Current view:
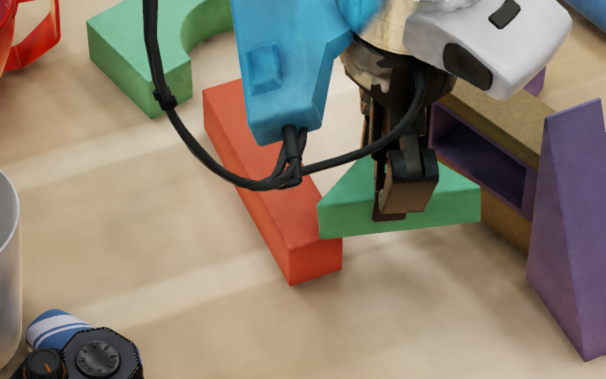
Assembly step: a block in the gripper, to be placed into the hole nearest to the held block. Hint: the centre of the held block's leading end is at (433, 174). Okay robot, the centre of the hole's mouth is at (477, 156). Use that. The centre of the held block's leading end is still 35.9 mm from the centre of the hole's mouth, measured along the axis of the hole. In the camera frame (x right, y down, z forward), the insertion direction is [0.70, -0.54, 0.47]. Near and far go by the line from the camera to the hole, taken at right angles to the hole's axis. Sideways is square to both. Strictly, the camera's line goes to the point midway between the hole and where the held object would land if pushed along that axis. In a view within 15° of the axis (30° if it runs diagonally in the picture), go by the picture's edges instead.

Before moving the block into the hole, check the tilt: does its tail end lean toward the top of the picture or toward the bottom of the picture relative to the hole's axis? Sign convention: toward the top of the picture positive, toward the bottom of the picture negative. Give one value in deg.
-9
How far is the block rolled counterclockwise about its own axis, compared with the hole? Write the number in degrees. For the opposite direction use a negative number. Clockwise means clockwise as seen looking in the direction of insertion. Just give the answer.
0
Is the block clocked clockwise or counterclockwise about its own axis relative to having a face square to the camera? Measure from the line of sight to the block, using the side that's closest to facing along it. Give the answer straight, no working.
Counterclockwise
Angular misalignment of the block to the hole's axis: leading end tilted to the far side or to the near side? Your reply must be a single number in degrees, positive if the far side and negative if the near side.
-4
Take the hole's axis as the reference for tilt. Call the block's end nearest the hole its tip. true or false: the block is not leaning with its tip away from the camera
true
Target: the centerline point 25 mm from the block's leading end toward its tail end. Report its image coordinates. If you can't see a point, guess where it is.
(409, 201)
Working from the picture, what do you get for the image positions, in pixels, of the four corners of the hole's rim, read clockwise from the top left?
(434, 103), (526, 168), (520, 210), (431, 146)
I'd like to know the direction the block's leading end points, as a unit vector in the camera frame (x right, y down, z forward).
[0.62, -0.67, 0.41]
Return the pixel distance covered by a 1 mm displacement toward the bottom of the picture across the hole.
1.6
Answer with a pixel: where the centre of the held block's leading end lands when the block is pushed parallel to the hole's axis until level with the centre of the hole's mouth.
(471, 144)
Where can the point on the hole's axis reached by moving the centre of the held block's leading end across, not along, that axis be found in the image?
(439, 187)
